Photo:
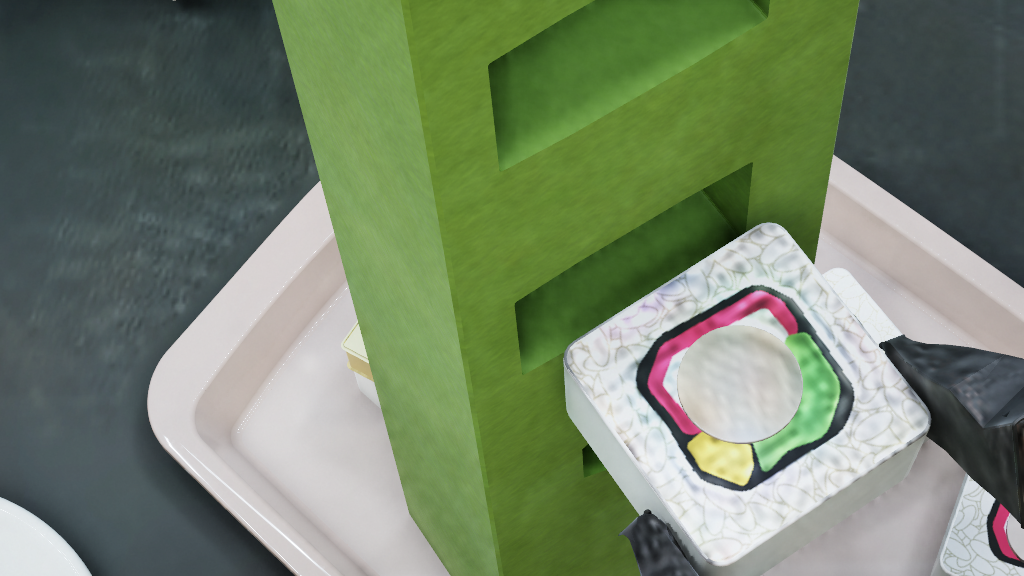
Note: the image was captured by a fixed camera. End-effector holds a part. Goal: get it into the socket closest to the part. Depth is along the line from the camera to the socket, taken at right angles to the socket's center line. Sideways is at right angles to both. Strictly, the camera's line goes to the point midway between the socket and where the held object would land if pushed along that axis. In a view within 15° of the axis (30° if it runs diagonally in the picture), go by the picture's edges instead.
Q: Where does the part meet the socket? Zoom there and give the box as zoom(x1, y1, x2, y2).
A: zoom(420, 26, 970, 576)
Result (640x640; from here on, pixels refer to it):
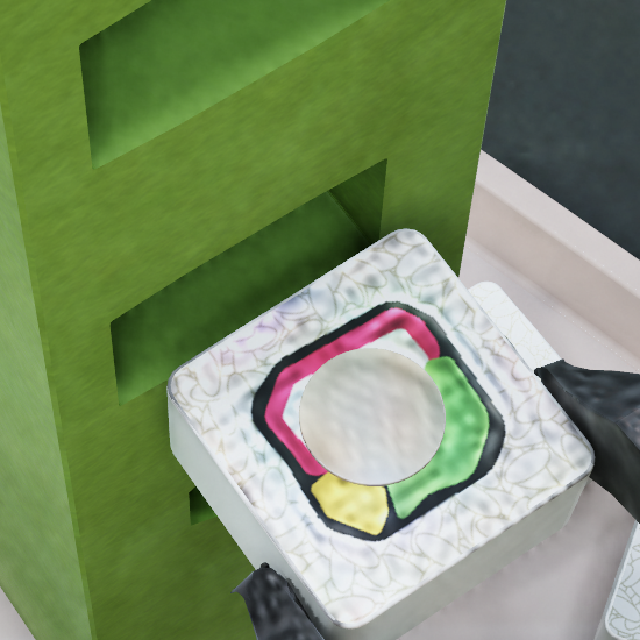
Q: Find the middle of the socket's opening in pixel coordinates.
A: (250, 284)
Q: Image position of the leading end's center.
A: (283, 329)
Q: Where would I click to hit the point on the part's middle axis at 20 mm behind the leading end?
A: (379, 457)
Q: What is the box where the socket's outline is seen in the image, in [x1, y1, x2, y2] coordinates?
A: [109, 153, 388, 409]
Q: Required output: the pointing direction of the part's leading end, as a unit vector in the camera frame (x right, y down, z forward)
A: [-0.55, -0.76, 0.35]
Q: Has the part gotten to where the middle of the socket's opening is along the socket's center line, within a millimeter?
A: no
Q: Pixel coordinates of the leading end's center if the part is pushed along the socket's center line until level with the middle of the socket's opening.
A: (255, 294)
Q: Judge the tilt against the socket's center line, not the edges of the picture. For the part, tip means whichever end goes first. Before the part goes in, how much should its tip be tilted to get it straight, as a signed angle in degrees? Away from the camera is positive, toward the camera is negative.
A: +5°
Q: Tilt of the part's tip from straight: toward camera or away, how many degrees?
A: Toward, 5°
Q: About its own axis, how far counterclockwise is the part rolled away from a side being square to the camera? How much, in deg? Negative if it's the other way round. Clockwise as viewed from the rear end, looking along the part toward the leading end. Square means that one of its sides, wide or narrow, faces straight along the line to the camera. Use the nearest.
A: -15
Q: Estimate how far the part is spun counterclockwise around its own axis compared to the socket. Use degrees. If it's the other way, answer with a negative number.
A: 2
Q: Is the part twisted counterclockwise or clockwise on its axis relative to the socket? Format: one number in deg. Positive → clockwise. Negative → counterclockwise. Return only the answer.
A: -2
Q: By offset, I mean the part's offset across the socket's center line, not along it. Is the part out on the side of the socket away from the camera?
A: Yes
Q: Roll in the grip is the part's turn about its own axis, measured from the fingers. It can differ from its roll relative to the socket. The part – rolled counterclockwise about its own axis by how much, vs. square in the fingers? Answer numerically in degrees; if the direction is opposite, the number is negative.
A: -2
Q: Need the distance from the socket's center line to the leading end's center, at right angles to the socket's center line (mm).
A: 3.3
